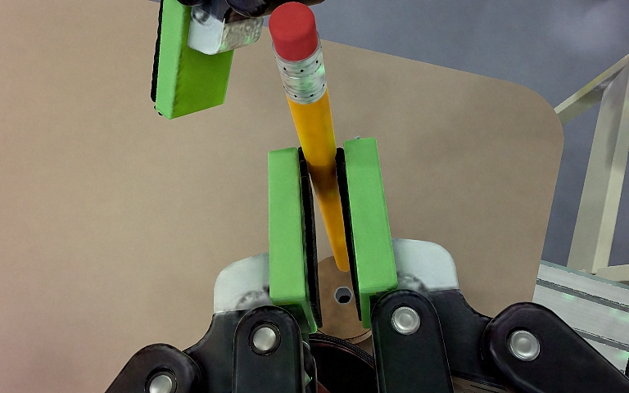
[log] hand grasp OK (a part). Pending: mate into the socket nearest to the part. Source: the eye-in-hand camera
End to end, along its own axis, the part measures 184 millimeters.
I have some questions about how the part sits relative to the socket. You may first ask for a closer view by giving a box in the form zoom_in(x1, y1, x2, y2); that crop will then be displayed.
zoom_in(310, 220, 410, 320)
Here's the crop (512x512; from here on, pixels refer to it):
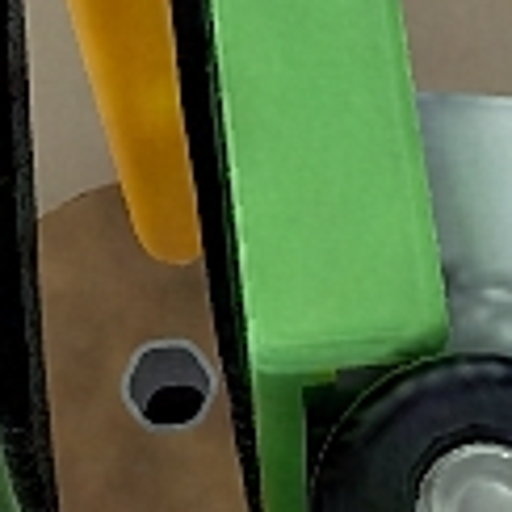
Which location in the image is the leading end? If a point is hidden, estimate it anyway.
x=184, y=262
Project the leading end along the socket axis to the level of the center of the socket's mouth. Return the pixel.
x=187, y=279
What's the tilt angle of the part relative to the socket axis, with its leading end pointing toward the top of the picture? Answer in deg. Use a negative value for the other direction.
0
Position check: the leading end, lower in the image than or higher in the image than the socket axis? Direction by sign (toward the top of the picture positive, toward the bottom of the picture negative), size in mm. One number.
10.5
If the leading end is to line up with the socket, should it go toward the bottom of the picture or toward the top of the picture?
Down
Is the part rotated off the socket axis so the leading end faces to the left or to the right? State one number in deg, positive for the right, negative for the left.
0
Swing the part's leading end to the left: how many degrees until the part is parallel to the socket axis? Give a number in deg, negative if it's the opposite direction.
0
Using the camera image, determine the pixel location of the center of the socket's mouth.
x=168, y=385
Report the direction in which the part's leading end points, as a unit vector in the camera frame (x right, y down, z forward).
[0.10, 0.34, 0.93]
